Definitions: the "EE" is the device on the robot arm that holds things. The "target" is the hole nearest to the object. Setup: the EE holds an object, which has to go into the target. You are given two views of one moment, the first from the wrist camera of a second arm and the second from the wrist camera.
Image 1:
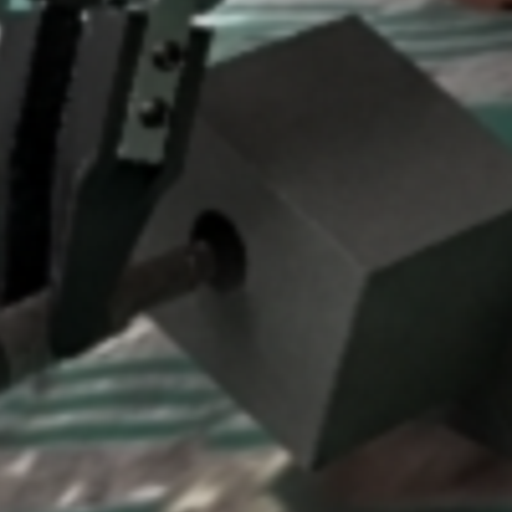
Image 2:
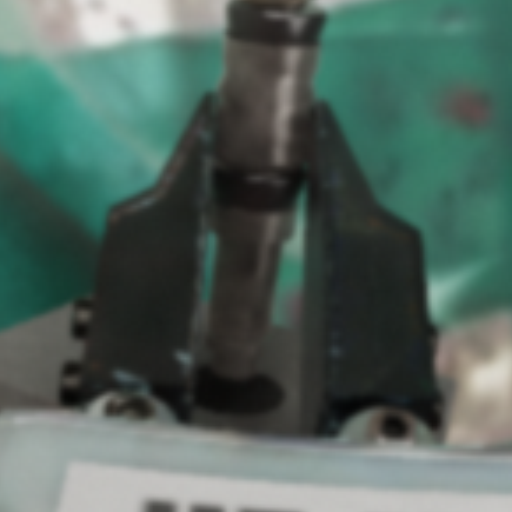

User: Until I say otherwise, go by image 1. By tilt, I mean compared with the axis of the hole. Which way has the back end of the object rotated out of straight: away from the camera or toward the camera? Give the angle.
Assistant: Toward the camera, 2°

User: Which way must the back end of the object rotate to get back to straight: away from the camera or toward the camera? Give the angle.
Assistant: Away from the camera, 2°
